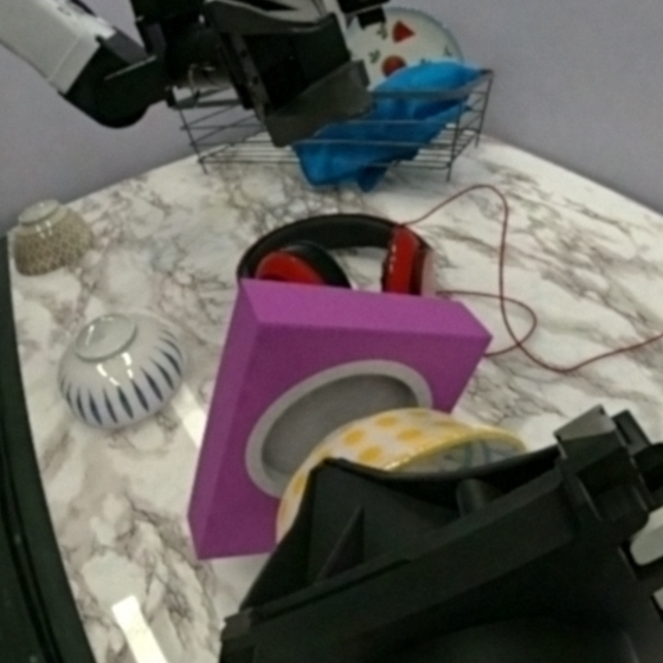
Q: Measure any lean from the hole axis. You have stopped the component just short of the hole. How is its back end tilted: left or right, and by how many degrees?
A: Right, 6°

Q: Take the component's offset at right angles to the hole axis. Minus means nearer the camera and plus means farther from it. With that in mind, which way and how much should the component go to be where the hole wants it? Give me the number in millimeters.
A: -12.7 mm

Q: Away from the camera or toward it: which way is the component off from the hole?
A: away
